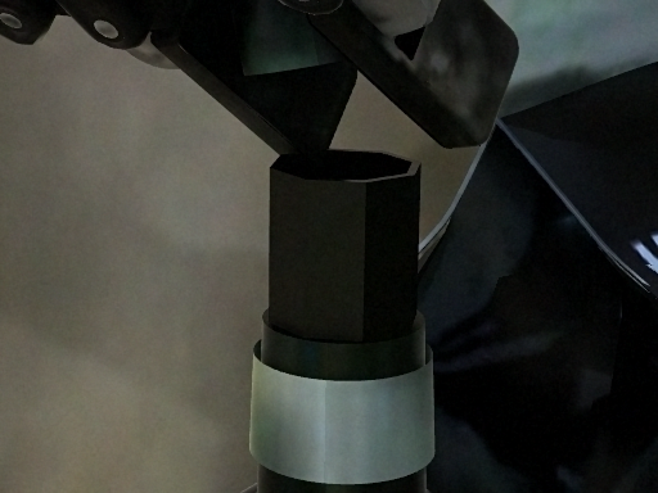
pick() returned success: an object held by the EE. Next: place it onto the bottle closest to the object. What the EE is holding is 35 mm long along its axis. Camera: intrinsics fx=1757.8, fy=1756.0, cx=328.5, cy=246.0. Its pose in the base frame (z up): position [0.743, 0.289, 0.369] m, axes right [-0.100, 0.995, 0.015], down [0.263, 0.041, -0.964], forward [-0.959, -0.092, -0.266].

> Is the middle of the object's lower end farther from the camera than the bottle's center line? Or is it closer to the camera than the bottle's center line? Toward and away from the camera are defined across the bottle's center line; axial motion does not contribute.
closer
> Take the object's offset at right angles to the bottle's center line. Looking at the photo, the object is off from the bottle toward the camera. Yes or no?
Yes
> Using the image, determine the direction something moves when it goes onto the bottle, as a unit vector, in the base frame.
[0.00, 0.00, -1.00]
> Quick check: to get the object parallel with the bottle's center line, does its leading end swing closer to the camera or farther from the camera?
farther
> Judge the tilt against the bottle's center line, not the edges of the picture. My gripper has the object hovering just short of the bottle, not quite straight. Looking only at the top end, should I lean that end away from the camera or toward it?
Toward the camera.
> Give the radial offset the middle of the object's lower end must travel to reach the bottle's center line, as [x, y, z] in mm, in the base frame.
[-3.1, 1.3, 0.0]
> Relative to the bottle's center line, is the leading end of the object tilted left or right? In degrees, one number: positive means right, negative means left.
11
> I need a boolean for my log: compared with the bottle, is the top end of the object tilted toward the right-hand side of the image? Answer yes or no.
no
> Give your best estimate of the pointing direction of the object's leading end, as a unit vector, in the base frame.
[0.10, 0.21, -0.97]
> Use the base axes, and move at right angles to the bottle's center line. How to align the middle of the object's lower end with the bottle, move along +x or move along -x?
-x
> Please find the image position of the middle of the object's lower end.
(338, 58)
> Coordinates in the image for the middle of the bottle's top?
(346, 164)
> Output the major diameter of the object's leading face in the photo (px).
192 px
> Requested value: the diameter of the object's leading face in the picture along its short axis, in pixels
8 px
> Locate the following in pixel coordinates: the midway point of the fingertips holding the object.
(405, 107)
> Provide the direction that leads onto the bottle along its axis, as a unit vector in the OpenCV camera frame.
[-0.01, 0.96, 0.27]
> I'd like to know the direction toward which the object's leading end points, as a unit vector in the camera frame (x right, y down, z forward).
[0.18, 0.97, 0.14]
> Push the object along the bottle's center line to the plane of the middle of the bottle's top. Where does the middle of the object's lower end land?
(336, 168)
